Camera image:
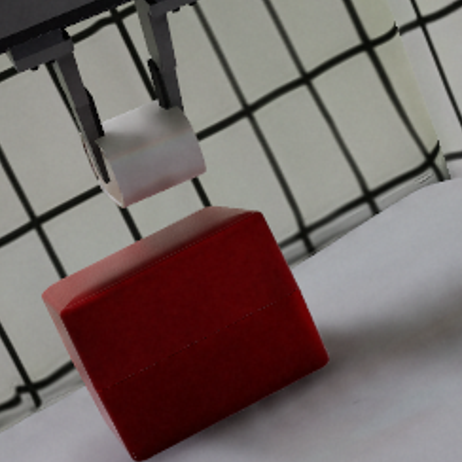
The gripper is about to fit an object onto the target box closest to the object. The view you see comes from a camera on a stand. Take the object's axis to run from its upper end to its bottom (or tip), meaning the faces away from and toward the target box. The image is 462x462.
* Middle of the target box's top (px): (140, 248)
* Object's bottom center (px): (154, 185)
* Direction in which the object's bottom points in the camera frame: [0.34, 0.87, 0.35]
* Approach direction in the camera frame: [0.43, 0.88, 0.20]
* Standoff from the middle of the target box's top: 23 mm
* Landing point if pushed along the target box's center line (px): (174, 227)
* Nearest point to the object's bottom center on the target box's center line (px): (120, 206)
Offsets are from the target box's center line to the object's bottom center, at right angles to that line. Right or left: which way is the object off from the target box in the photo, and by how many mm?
Right, 19 mm
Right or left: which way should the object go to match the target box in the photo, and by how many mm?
Left, 19 mm
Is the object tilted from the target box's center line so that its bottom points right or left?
Left
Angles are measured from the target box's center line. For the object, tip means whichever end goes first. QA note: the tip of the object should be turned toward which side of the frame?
Right
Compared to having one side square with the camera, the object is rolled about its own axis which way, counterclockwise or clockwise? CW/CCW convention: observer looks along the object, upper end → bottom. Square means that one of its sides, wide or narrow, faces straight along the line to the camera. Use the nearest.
Counterclockwise
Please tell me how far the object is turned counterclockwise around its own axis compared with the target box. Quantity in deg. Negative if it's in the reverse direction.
0.3
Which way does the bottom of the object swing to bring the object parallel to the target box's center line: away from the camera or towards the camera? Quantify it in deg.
Towards, 8.9°
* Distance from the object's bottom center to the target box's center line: 26 mm
